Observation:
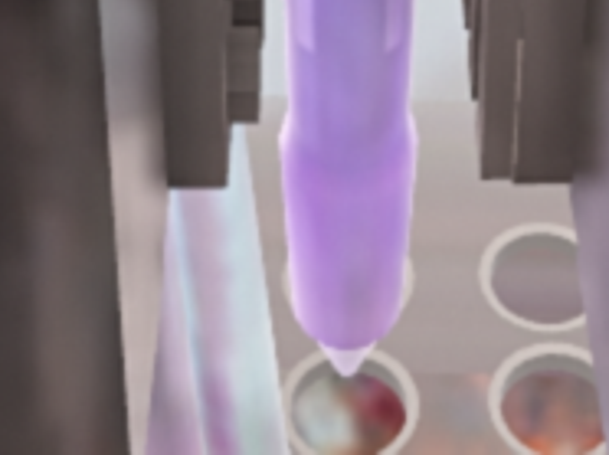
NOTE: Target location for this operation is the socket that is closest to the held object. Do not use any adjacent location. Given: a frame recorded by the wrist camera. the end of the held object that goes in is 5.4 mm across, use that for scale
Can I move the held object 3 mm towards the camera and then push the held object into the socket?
Not yet. Tilt the held object's tail end 11 deg away from the camera, pivoting on its bottom. Then make that move, and slide it straight in.
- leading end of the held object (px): (346, 370)
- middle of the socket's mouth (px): (348, 405)
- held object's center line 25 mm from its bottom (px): (347, 249)
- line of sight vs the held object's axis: 24 deg
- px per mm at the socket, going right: 10.2
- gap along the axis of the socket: 1 mm
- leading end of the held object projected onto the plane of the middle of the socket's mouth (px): (346, 377)
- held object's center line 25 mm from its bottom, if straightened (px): (348, 202)
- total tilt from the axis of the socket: 11 deg
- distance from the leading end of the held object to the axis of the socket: 3 mm
